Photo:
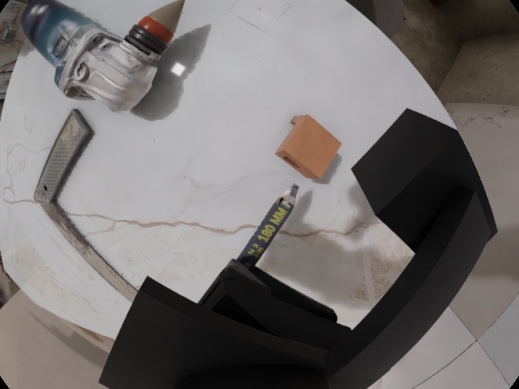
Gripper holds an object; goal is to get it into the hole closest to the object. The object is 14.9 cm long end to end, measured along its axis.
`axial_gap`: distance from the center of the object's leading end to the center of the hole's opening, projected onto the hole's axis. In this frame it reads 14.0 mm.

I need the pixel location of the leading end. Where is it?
(296, 184)
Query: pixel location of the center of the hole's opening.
(291, 162)
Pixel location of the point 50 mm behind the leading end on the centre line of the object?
(256, 245)
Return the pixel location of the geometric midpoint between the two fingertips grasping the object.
(239, 269)
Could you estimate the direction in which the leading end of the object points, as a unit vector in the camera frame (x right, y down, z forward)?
[0.55, -0.84, 0.02]
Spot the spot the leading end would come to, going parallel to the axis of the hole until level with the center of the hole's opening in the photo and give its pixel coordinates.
(307, 168)
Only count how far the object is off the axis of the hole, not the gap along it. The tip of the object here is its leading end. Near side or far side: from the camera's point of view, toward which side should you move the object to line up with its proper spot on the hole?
Far side
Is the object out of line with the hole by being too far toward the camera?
Yes
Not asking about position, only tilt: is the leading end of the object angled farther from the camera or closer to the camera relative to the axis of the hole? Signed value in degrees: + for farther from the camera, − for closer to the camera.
-2
